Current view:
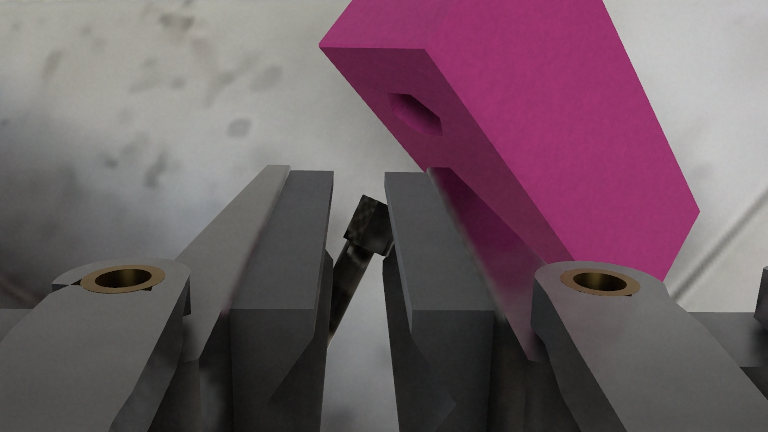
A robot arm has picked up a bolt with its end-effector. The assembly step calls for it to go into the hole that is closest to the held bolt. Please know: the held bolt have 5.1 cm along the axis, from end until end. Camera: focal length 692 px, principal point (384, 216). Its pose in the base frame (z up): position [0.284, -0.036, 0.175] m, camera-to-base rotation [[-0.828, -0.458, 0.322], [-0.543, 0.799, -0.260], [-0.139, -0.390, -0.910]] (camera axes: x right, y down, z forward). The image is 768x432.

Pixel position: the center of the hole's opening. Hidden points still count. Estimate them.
(415, 114)

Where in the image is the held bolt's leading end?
(385, 204)

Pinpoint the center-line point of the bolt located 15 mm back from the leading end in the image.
(349, 280)

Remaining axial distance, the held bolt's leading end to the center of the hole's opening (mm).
16 mm

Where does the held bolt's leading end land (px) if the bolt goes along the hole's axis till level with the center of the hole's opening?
(433, 134)

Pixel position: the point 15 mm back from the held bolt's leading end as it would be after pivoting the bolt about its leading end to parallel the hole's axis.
(338, 273)

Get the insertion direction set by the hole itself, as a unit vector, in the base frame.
[0.00, -1.00, 0.00]

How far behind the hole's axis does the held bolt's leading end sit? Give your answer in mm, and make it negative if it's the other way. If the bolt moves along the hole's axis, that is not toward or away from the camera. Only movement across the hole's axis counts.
3

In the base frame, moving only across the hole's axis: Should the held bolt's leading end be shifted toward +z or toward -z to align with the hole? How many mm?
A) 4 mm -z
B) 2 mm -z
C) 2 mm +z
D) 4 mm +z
D

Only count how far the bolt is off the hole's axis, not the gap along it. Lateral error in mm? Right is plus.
5 mm

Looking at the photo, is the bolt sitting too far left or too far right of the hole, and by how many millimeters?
Too far right, 5 mm

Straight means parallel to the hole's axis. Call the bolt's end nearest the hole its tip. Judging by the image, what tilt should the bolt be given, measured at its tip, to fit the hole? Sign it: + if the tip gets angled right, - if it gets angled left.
9°

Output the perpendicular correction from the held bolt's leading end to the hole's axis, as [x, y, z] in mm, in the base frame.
[3.5, 0.0, 4.1]

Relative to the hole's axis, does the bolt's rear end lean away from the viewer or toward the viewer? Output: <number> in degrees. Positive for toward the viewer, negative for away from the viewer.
-14

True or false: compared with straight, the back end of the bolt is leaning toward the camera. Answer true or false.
false
